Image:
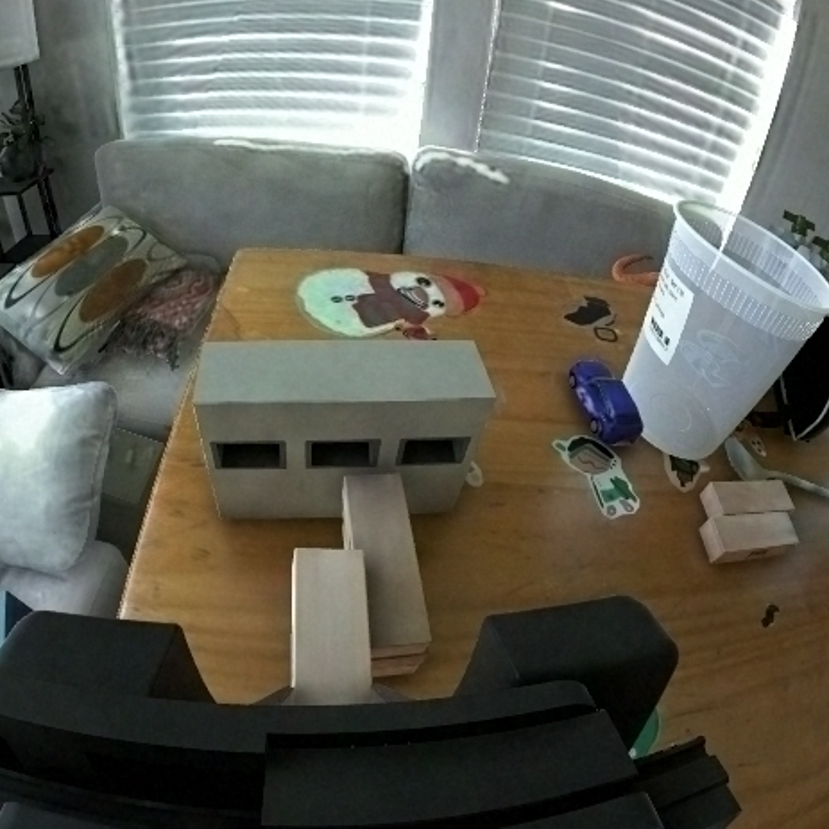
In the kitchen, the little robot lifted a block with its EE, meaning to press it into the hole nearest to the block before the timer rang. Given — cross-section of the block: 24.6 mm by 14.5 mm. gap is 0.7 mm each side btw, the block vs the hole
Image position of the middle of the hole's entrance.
[342, 454]
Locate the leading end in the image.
[327, 557]
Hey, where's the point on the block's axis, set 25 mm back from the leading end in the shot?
[329, 621]
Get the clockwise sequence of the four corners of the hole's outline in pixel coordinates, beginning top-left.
[311, 442], [374, 441], [371, 464], [311, 466]
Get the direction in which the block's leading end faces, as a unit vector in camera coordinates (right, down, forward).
[-0.02, -0.71, 0.71]
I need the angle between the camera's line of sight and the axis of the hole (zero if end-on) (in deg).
51.7°
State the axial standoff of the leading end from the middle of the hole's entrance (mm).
47.7 mm
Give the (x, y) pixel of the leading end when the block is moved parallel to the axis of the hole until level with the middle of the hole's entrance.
[321, 455]
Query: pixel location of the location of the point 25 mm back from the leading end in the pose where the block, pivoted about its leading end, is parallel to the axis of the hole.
[331, 621]
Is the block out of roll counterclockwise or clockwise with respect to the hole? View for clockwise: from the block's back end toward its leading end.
Clockwise
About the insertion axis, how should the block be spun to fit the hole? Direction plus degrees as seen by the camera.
CCW 4.7°
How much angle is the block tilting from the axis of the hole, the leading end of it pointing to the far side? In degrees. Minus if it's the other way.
0.3
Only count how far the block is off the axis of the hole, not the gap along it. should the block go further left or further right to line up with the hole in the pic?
further right
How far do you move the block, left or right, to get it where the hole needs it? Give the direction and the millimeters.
8.7 mm right
